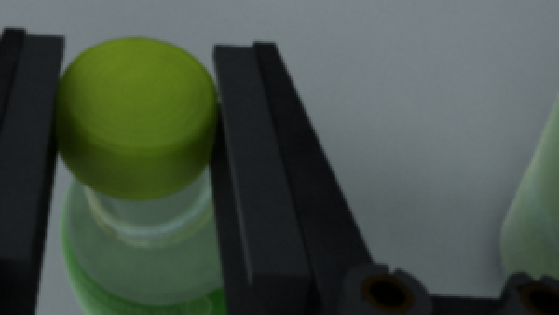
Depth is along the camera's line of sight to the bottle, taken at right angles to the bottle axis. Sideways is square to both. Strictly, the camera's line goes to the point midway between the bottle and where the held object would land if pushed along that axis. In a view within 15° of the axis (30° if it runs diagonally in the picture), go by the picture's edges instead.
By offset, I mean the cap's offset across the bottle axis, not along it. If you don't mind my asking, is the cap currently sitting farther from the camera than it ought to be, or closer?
closer
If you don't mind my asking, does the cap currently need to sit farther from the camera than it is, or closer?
farther
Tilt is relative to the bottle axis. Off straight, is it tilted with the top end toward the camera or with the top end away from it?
Top away
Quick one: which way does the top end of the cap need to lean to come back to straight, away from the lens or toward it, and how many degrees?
Toward the lens, 6°
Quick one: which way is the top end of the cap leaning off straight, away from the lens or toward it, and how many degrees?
Away from the lens, 6°
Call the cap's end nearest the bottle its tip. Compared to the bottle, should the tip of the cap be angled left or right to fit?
Right.
